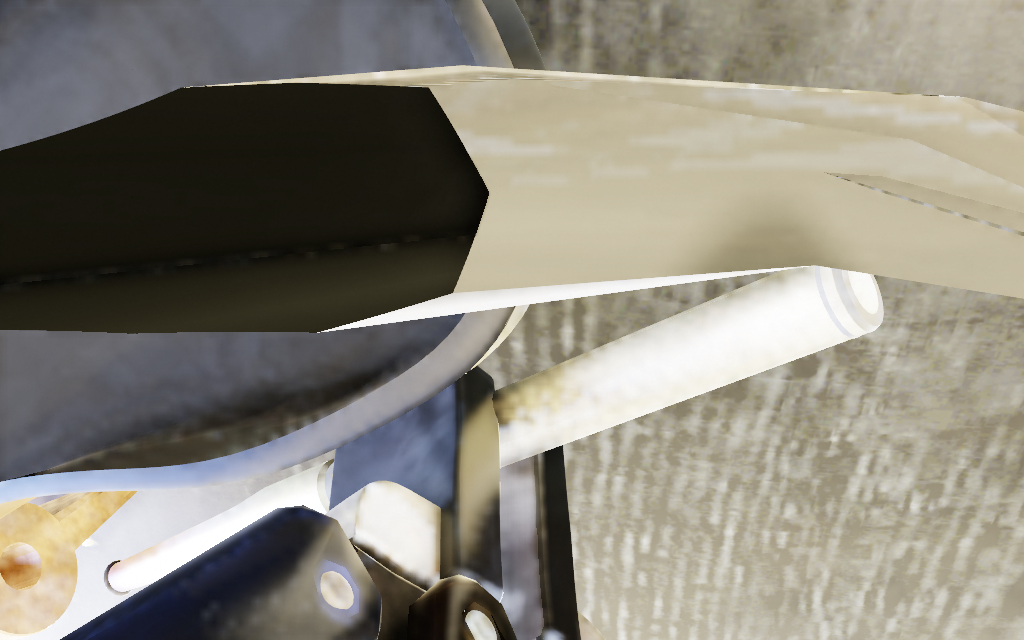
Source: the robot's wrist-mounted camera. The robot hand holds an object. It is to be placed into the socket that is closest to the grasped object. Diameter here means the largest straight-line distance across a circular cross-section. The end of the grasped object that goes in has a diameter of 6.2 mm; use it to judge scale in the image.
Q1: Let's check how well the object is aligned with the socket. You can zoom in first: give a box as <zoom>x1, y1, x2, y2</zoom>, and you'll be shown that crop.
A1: <zoom>0, 280, 360, 640</zoom>
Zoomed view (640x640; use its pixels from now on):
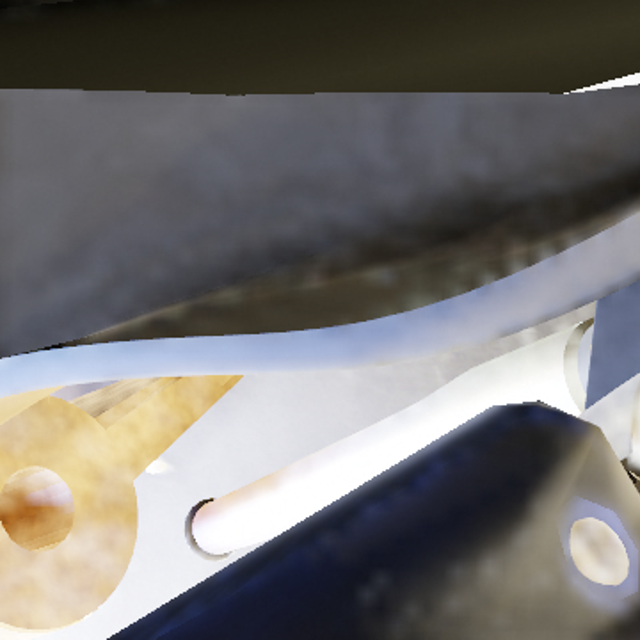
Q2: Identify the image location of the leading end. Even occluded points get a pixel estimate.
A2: (210, 530)
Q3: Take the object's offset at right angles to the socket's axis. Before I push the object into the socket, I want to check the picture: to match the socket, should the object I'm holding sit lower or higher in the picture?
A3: higher
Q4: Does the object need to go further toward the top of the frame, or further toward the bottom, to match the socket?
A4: Further toward the top
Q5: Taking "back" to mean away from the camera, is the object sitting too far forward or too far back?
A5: too far back
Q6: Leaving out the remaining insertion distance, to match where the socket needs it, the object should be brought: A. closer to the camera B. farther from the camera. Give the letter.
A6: A
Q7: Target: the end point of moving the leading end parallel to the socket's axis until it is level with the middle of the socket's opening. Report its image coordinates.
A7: (144, 552)
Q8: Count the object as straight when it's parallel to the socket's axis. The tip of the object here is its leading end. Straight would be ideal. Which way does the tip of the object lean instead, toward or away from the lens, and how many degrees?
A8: Away from the lens, 7.3°
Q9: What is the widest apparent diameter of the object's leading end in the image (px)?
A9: 64 px
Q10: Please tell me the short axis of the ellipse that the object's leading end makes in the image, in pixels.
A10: 57 px
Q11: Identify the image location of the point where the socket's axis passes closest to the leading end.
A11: (103, 485)
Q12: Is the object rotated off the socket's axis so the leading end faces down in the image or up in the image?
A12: down
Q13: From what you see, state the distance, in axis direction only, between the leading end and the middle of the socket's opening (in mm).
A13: 10.0 mm
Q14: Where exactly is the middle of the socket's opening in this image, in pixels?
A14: (37, 509)
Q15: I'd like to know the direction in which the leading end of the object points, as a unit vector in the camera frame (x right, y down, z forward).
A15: [-0.74, 0.34, 0.58]
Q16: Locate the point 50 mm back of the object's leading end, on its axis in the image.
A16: (540, 402)
